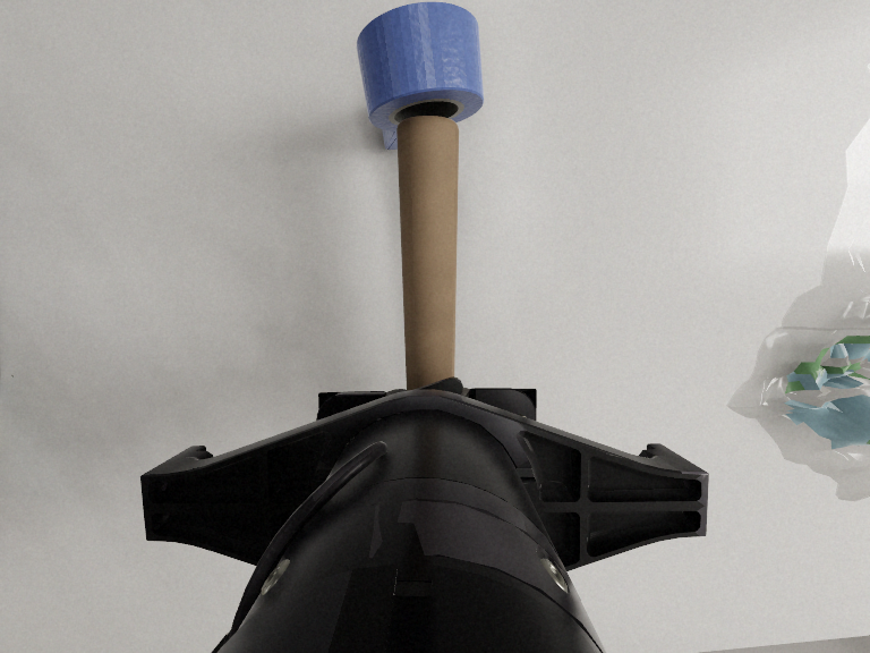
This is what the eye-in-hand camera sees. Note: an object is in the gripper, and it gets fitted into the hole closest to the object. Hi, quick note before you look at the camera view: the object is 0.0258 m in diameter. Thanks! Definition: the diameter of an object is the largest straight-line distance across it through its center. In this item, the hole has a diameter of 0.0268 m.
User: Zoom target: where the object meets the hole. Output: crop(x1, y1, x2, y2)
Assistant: crop(230, 40, 550, 360)
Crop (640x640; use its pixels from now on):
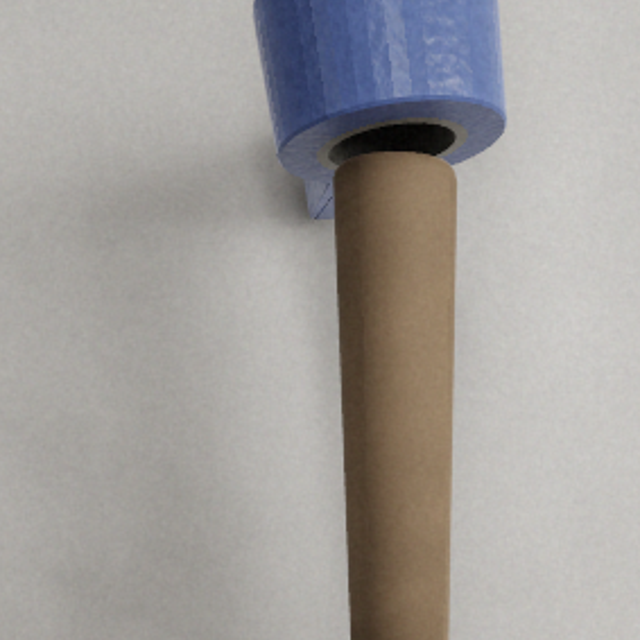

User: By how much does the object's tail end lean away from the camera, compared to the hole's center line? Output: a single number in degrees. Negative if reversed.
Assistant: 0

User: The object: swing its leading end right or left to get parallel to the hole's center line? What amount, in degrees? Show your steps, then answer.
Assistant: Leading end at [395, 166]
50 mm back along its center line: [397, 415]
If it were straight, that would be at [425, 413]
The difference has a component of 27.7 px left
At about 4.31 px/mm, that's 27.7 / 4.31 = 6.4 mm
Its tail end leans asin(6.4 / 50) = 7° that way, so its leading end points right
Final answer: left, 7°

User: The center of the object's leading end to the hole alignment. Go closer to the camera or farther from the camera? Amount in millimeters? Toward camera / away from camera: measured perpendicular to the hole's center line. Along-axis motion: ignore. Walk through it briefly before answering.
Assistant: Leading end at [395, 166], hole at [392, 148]
Gap along the axis ≈ 4.2 mm
Pushed straight in, it lands at [392, 143]
Its miss has a component of 5.1 px closer to the camera
Scale that way ≈ 1.61 px/mm
Offset = 5.1 / 1.61 = 3.2 mm
Final answer: farther, 3.2 mm
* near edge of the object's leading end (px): [392, 147]
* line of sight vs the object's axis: 76°
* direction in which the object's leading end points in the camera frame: [0.00, -0.95, -0.32]
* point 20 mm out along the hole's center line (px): [404, 253]
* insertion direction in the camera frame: [-0.13, -0.94, -0.31]
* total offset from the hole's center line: 3.2 mm
